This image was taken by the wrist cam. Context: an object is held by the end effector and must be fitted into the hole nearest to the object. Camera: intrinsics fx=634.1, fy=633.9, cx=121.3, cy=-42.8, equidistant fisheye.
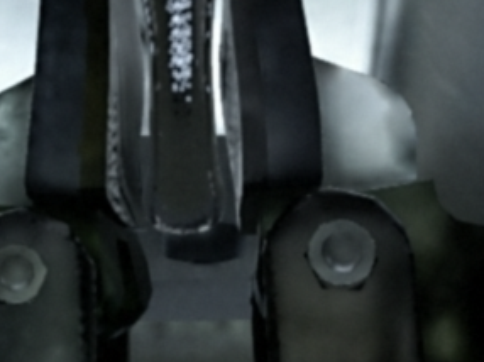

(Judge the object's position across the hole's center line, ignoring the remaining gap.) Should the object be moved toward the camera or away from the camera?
toward the camera
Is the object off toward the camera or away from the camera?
away from the camera
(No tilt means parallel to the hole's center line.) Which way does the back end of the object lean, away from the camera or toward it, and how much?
Toward the camera, 2 degrees.
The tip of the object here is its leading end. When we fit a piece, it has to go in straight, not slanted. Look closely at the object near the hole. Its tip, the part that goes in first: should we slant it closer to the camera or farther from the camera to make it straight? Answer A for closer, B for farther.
A
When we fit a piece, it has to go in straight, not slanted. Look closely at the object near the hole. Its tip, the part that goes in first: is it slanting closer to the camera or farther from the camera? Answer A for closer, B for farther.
B
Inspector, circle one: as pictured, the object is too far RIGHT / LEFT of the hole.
Left
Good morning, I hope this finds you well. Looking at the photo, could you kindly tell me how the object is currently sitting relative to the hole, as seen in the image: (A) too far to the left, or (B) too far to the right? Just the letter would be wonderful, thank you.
A
